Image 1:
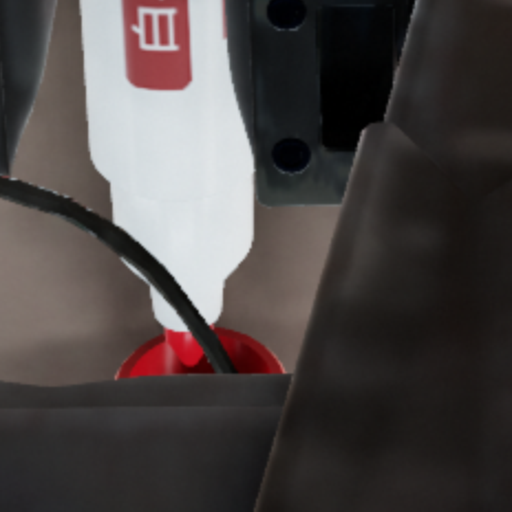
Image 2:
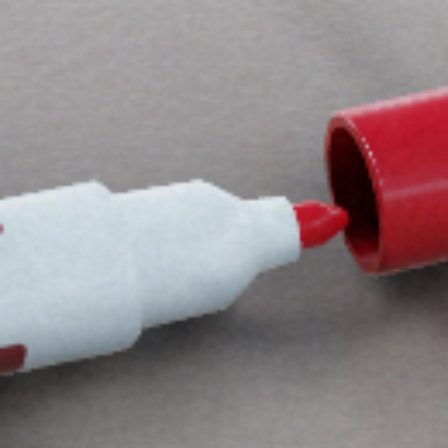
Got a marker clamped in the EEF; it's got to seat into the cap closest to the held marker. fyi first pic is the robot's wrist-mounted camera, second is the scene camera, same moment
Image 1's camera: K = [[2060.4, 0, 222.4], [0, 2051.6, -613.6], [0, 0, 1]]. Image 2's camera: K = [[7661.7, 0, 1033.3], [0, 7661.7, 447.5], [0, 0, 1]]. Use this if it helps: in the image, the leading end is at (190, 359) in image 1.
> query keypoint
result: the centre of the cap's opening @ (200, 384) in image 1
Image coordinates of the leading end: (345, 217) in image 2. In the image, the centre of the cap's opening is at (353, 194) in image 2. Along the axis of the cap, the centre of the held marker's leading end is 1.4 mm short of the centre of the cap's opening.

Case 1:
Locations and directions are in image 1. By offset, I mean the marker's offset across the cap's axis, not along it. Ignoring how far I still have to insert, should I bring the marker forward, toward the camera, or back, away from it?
I should bring it forward.
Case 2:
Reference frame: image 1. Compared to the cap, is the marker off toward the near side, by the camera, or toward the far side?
Toward the far side, 2 mm.
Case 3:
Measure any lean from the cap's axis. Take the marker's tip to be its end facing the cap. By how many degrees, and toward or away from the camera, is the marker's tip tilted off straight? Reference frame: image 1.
1.6 degrees, away from the camera.
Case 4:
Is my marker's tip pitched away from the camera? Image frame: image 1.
Yes.
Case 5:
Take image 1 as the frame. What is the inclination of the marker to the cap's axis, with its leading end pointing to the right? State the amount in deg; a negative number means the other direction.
0.5
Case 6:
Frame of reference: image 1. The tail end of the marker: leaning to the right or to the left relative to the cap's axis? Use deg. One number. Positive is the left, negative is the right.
0.5
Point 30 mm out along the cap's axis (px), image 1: (190, 108)
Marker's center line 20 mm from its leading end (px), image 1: (181, 182)
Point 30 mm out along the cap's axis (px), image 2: (64, 260)
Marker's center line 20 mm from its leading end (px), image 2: (153, 256)
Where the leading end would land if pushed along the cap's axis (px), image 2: (358, 214)
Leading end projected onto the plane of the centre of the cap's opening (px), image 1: (190, 371)
